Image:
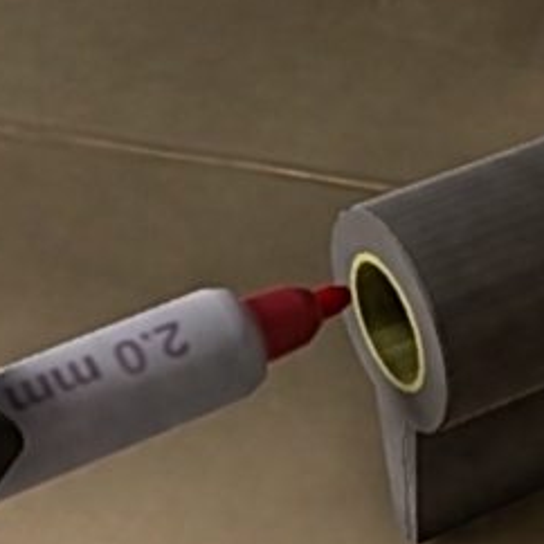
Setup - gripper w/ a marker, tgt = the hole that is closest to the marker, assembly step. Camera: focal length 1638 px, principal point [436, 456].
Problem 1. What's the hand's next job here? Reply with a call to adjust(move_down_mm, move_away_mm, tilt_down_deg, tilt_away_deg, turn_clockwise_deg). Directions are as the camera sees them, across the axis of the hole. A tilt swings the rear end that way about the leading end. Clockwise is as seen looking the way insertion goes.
adjust(5.8, -4.4, -1, -1, 0)
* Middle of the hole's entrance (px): [386, 323]
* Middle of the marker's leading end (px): [351, 292]
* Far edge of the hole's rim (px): [365, 330]
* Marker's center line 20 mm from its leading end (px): [223, 344]
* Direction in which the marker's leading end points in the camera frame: [0.86, -0.39, 0.34]
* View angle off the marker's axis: 71°
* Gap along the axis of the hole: 2 mm
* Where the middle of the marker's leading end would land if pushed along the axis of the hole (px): [361, 288]
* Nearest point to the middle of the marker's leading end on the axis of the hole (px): [376, 327]
